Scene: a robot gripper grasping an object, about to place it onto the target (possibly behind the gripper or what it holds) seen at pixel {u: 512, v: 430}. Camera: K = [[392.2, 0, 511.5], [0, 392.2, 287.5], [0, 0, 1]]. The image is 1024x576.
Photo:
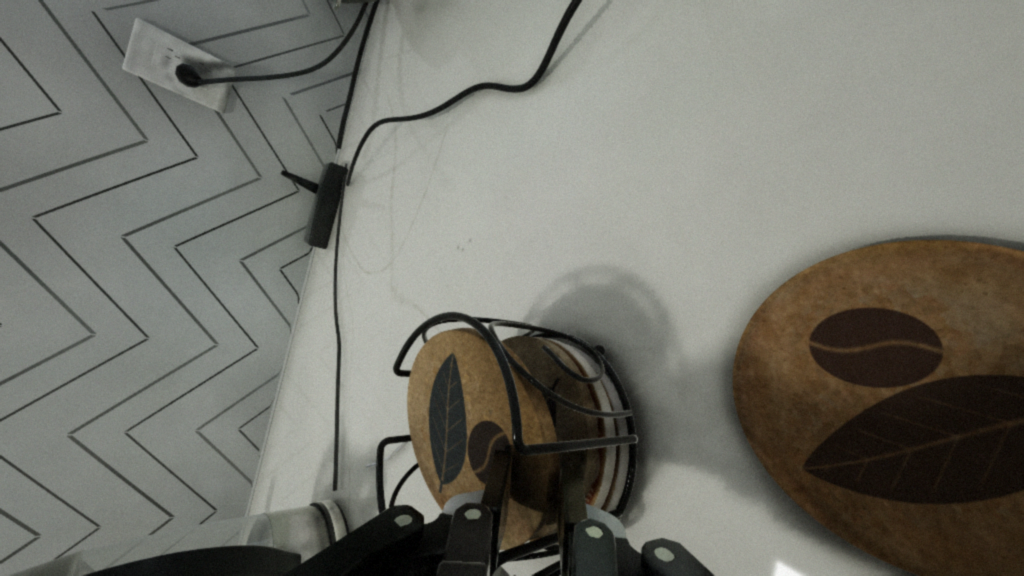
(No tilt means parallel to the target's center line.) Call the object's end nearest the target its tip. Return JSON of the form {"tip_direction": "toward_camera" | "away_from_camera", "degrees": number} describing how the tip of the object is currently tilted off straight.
{"tip_direction": "away_from_camera", "degrees": 2}
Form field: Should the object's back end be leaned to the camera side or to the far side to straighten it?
The back end should be leaned 2° to the far side.
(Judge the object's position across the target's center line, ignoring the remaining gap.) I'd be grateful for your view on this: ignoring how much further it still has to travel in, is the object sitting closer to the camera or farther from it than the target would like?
closer
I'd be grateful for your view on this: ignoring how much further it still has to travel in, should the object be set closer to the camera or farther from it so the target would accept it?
farther
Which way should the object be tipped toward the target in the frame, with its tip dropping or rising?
dropping
